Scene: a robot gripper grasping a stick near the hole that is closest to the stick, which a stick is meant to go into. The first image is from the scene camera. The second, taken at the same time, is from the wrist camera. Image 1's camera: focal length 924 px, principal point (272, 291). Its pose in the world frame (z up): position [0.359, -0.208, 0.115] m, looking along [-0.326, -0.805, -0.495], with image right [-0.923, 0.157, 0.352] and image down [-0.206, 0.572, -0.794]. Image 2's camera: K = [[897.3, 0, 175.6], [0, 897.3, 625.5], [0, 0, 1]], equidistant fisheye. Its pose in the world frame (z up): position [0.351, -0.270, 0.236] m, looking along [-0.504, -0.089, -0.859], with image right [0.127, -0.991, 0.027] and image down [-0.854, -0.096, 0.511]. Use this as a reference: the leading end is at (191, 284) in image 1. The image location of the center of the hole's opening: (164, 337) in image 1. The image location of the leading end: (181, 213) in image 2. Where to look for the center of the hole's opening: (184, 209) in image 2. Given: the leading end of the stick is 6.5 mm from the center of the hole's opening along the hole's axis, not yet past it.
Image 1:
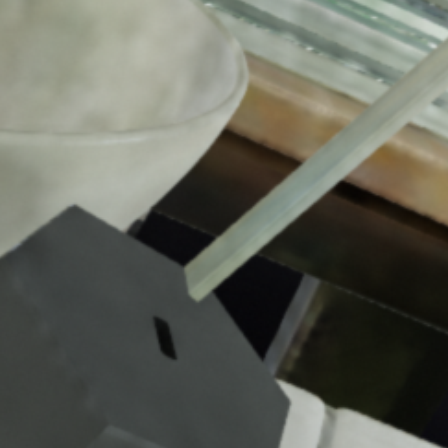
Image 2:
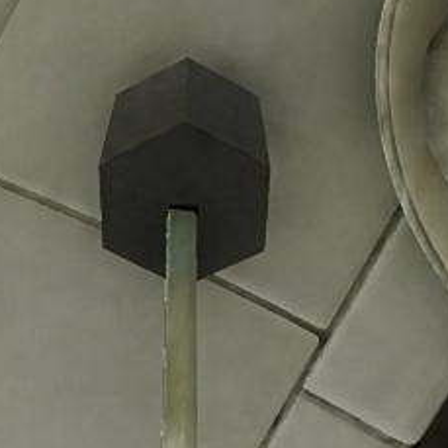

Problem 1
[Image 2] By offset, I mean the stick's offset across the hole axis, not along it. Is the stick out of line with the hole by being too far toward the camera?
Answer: Yes

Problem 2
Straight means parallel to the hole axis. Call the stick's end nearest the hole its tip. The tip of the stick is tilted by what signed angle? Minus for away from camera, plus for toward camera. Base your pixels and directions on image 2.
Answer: +6°

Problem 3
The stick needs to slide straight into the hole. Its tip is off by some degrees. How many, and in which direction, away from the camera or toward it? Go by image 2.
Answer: 6 degrees, toward the camera.

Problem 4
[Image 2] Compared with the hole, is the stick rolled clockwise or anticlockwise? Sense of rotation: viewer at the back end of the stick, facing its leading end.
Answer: clockwise

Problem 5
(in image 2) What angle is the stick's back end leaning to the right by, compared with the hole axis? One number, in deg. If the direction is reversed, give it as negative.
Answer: 1
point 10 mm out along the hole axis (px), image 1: (234, 267)
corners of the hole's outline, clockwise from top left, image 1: (152, 314), (167, 322), (177, 361), (161, 353)
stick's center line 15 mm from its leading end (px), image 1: (315, 177)
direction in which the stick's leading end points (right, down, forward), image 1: [-0.74, 0.62, 0.26]
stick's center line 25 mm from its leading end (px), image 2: (181, 296)
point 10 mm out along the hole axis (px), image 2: (183, 233)
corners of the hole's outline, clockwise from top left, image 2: (169, 204), (199, 204), (198, 214), (169, 213)
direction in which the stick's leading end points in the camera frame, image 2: [0.01, -0.86, 0.52]
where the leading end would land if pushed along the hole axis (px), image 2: (182, 198)
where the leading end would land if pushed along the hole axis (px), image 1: (146, 329)
